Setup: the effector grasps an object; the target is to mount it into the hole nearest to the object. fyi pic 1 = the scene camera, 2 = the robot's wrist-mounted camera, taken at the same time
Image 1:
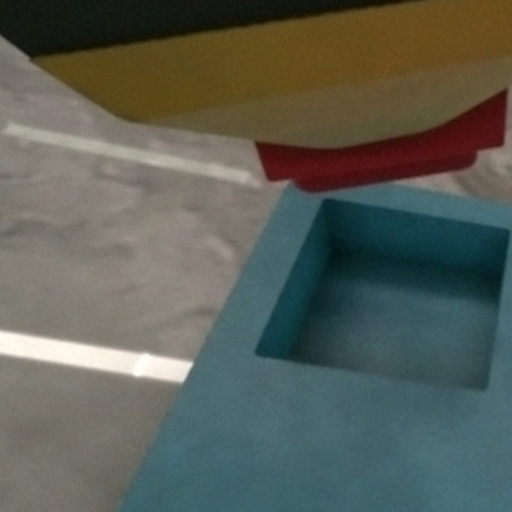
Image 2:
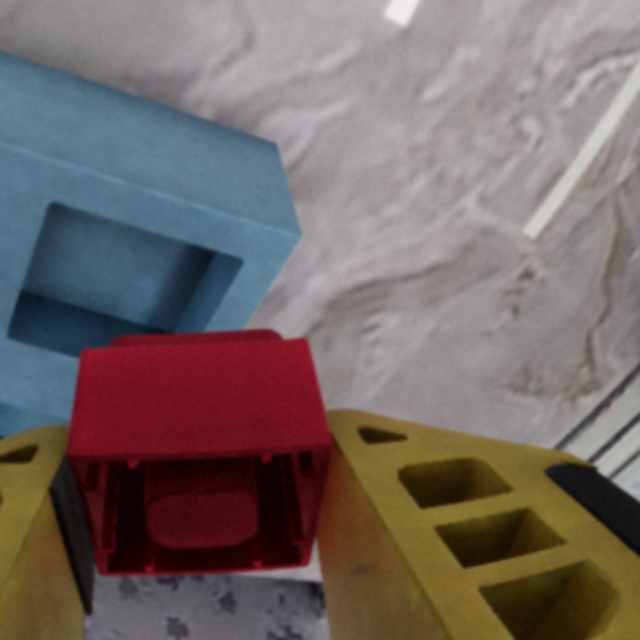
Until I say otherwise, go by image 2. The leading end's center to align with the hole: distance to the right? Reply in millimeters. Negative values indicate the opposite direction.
-14
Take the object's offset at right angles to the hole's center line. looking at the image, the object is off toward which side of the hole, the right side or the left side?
the right side
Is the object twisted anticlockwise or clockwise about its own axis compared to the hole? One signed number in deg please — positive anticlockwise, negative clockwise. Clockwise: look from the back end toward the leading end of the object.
24.2
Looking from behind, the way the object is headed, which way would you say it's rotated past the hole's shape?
Counterclockwise.
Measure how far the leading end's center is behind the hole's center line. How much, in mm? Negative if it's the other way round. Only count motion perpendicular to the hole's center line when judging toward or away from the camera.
-1
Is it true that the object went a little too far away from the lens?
No
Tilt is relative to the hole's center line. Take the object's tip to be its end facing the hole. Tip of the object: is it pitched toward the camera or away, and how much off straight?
Away, 4.1°
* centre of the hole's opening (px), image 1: (397, 284)
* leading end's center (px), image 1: (375, 126)
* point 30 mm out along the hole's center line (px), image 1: (395, 141)
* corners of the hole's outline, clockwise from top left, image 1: (323, 197), (511, 229), (487, 391), (251, 355)
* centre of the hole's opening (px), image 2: (117, 302)
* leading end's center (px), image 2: (196, 392)
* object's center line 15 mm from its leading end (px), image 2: (200, 467)
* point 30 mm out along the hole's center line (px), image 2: (107, 435)
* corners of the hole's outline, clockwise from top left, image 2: (49, 200), (245, 259), (172, 382), (5, 337)
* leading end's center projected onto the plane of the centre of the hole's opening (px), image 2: (192, 298)
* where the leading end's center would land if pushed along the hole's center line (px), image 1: (380, 227)
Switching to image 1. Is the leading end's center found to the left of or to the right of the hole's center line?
left
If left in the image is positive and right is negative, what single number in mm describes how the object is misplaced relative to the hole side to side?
+3 mm
